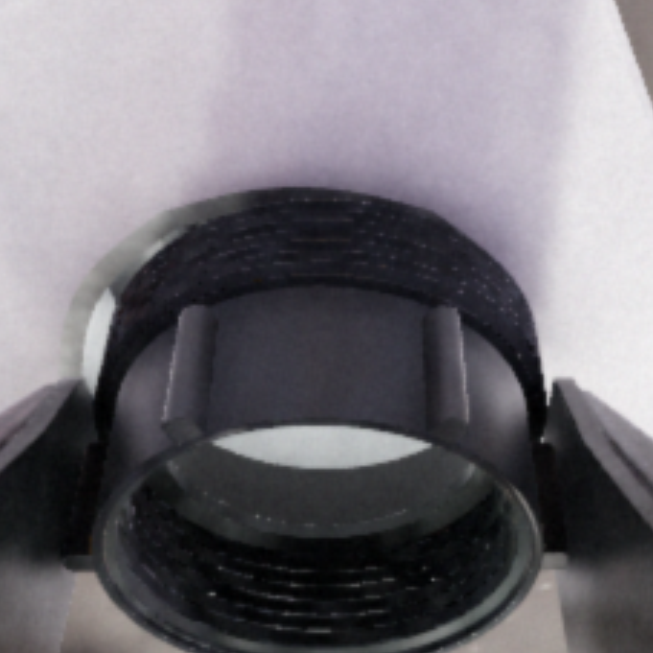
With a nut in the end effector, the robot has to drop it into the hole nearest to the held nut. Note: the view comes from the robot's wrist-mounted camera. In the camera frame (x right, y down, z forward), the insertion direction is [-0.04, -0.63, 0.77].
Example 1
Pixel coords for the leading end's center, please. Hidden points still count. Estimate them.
x=327, y=353
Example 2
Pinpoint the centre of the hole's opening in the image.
x=301, y=372
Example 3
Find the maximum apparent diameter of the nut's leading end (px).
420
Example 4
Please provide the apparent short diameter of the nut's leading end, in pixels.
287
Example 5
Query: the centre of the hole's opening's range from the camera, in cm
16.3 cm
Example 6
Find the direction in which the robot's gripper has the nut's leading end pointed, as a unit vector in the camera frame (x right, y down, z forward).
[-0.02, -0.65, 0.76]
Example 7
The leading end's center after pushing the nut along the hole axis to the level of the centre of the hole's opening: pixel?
x=327, y=350
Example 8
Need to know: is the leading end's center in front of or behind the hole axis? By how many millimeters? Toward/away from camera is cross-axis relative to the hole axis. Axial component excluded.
4 mm in front
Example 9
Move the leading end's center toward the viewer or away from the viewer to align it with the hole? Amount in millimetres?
4 mm away
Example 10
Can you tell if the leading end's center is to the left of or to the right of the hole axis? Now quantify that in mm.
3 mm right
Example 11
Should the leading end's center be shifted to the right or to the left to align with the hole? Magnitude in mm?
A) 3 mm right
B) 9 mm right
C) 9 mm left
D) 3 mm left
D
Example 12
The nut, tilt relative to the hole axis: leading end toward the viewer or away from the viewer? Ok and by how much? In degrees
1° toward
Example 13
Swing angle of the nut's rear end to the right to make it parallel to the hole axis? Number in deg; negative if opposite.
1
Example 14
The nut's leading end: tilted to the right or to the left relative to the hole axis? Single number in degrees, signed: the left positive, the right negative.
-1
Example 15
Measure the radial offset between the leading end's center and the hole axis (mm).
5
